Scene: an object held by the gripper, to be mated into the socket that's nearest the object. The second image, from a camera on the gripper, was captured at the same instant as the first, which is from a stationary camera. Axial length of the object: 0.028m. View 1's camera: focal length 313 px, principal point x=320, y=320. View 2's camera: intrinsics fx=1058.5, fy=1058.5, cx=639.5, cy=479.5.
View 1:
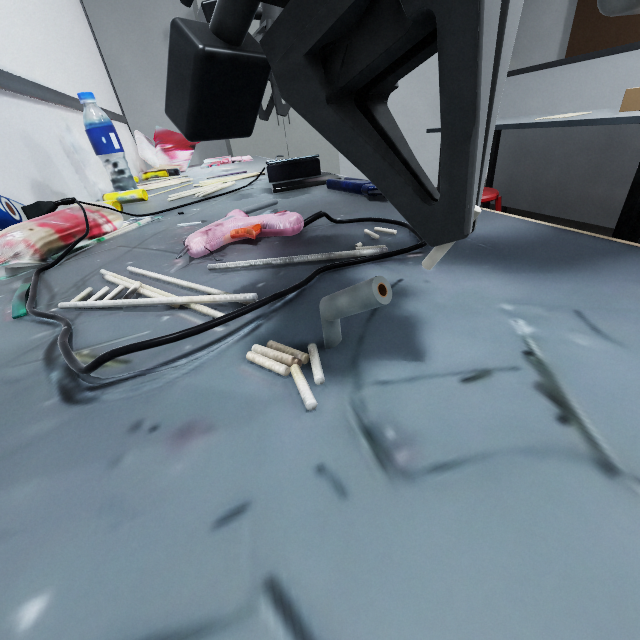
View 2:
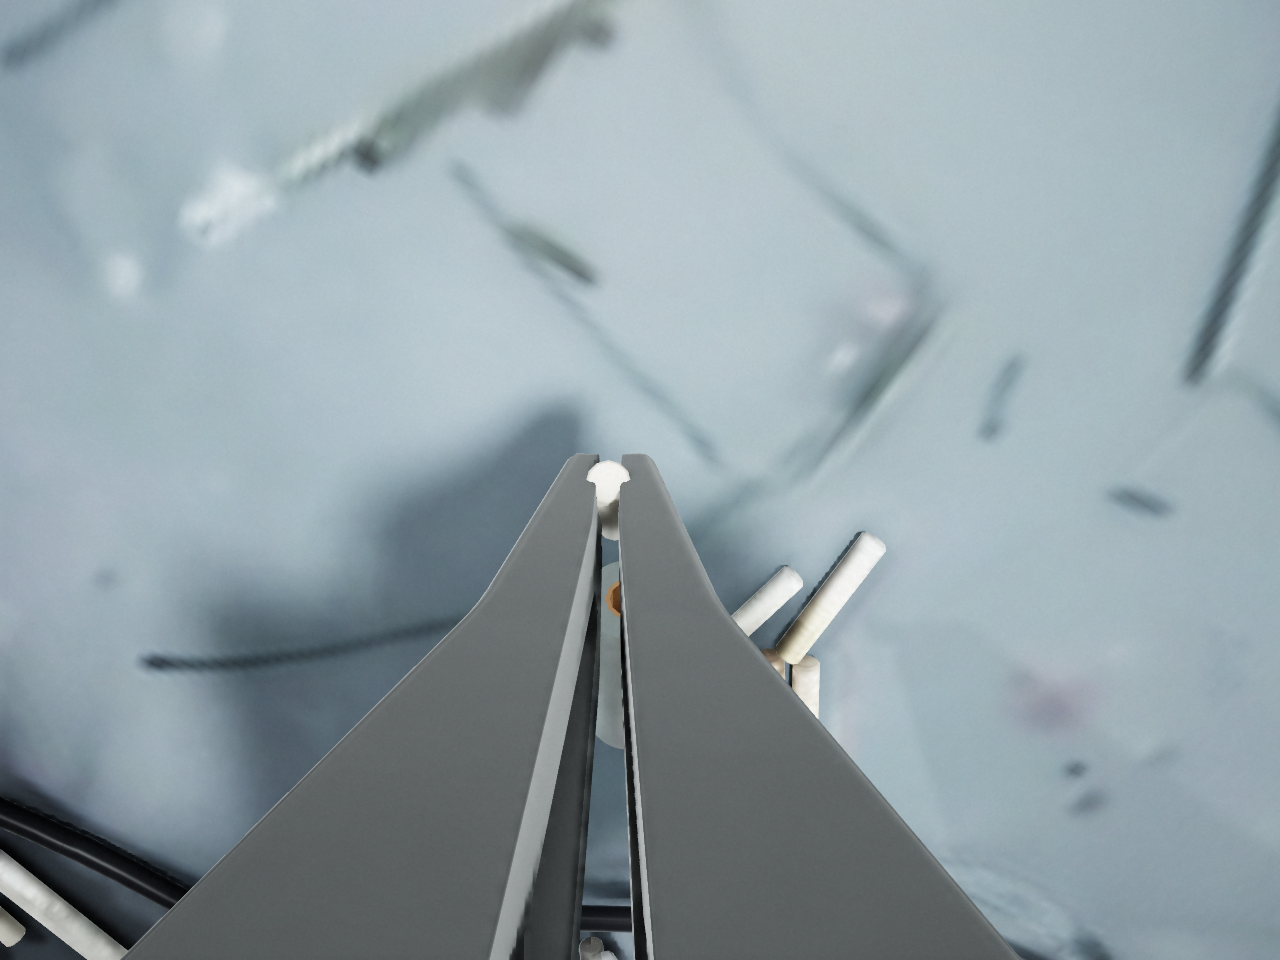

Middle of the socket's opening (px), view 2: x=629, y=598
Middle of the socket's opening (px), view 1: x=382, y=289
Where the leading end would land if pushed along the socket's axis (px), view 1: x=382, y=282
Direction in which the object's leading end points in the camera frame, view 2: [0.00, 0.19, 0.98]
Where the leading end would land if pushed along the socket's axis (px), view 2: x=615, y=615
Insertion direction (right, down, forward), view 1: [-0.62, 0.20, 0.76]
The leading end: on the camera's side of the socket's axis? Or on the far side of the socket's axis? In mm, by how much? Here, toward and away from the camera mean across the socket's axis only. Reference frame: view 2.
Camera's side, 2.8 mm
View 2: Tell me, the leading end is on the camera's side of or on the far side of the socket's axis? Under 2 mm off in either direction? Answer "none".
Camera's side
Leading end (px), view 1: x=426, y=266
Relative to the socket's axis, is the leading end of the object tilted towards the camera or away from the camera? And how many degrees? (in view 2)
Away, 27°
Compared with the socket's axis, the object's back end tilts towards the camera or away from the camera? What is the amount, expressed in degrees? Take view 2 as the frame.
Towards, 27°
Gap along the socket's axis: 22.7 mm
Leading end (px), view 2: x=614, y=523
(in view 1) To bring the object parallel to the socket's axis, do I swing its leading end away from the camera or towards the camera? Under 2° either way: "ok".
Towards
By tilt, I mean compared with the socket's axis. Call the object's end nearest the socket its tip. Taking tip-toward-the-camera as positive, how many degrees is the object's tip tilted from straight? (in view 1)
-4 degrees
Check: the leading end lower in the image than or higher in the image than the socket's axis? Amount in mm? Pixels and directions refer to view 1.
Higher, 3.1 mm
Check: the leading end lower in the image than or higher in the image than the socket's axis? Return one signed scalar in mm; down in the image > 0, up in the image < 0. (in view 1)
-3.1
